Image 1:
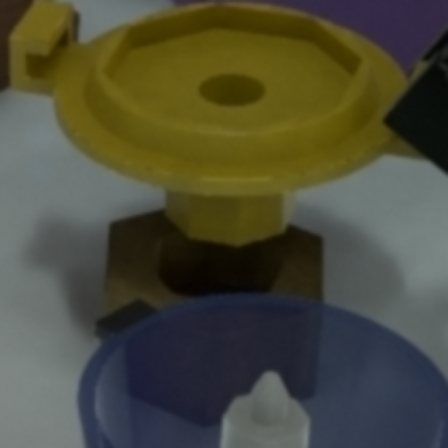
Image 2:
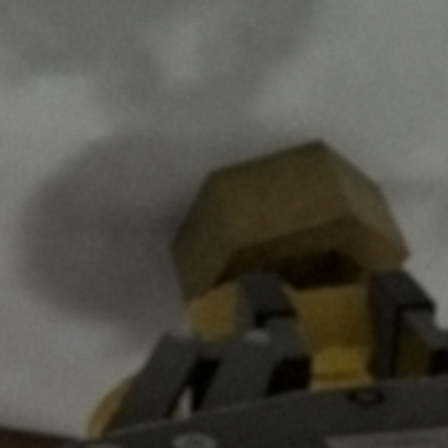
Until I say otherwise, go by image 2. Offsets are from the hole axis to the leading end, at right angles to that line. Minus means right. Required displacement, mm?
-13.4 mm

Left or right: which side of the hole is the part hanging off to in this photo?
left

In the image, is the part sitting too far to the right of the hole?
No

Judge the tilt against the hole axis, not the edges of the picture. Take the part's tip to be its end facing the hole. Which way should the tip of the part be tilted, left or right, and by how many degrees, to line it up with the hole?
Left, 4 degrees

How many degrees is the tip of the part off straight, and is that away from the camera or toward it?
3°, toward the camera
